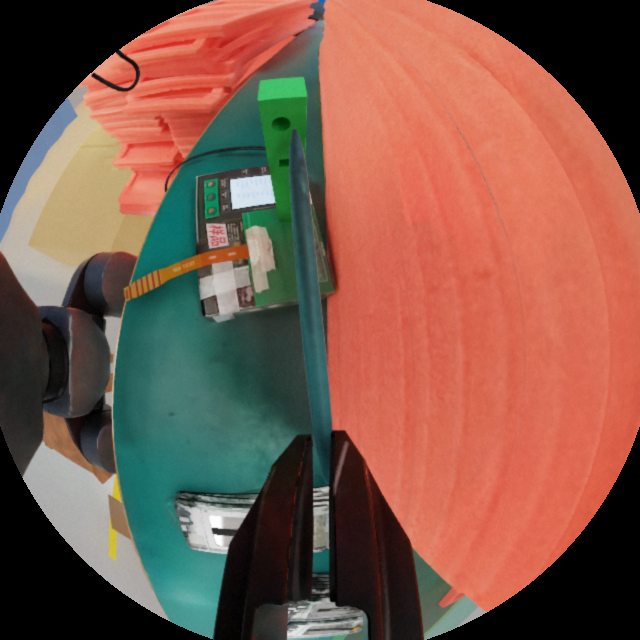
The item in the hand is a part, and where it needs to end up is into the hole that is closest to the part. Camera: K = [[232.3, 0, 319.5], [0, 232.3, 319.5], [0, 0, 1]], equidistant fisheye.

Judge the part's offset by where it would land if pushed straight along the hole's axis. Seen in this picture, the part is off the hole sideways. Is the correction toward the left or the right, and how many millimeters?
Toward the left, 5.5 mm
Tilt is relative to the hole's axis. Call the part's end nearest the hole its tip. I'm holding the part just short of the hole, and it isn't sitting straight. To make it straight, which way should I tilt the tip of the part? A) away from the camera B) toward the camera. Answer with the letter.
A
